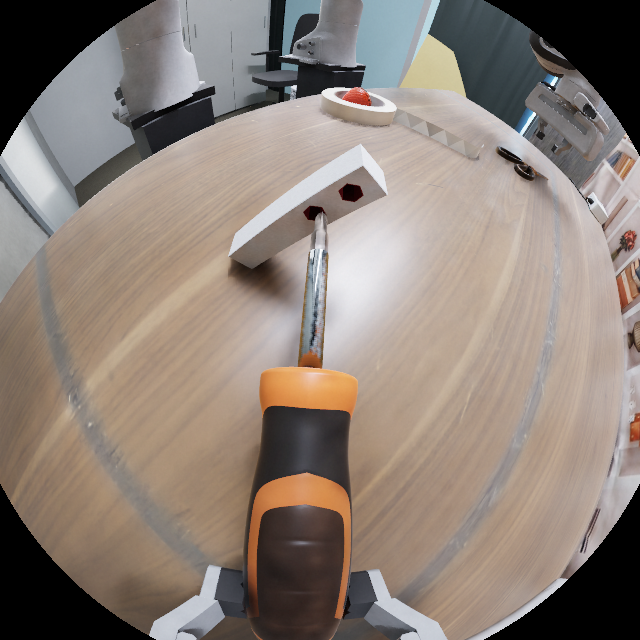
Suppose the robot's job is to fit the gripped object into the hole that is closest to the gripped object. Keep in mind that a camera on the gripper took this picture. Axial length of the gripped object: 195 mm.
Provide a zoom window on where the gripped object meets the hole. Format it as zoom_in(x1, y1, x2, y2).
zoom_in(240, 160, 350, 270)
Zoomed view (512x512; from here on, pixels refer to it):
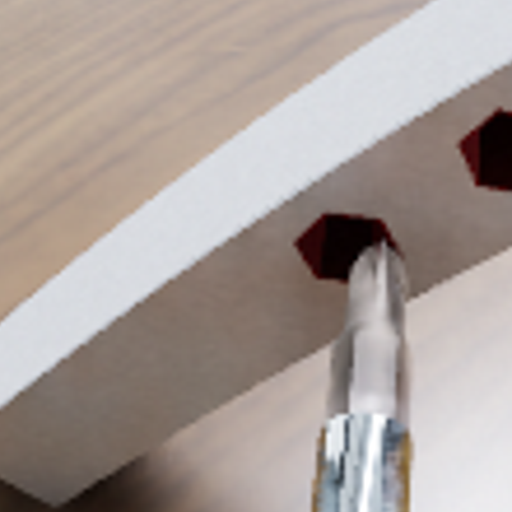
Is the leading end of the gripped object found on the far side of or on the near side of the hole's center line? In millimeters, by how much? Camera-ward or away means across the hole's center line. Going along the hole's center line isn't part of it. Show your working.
Leading end at (381,248), hole at (348,249)
Gap along the axis ≈ 3.7 mm
Pushed straight in, it lands at (383,224)
Its miss has a component of 27.7 px to the near side
Scale that way ≈ 6.88 px/mm
Offset = 27.7 / 6.88 = 4.0 mm
So: near side, 4.0 mm
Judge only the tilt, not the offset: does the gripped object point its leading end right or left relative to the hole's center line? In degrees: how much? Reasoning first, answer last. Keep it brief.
Leading end at (381,248)
20 mm back along its center line: (369,400)
If it were straight, that would be at (369,400)
The difference has a component of 0.1 px left
At about 11.16 px/mm, that's 0.1 / 11.16 = 0.0 mm
Its tail end leans asin(0.0 / 20) = 0° that way
So: 0 degrees
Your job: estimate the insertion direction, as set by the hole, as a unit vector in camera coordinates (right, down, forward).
[0.06, -0.93, 0.37]
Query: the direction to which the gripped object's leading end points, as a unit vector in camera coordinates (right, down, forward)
[0.06, -0.93, 0.37]
